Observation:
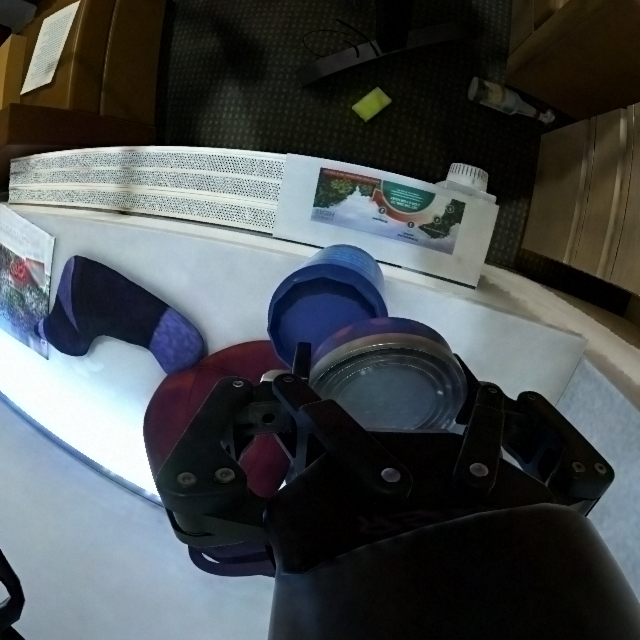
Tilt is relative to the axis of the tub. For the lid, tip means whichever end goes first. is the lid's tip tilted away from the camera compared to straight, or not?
no
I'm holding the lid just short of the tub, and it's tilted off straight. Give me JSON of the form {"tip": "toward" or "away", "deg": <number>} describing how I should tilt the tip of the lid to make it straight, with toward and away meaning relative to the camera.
{"tip": "away", "deg": 11}
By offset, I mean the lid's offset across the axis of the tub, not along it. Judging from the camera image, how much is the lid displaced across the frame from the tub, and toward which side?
34.3 mm toward the right
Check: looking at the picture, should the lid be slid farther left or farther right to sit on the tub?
Farther left
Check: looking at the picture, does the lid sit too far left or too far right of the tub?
Too far right
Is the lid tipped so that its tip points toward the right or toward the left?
Its tip points toward the left.
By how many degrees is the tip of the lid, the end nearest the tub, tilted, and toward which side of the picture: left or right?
8° to the left
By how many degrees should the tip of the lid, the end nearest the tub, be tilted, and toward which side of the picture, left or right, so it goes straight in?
8° to the right
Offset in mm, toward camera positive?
-8.0 mm
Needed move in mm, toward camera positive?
8.0 mm
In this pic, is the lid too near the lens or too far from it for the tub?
Too far
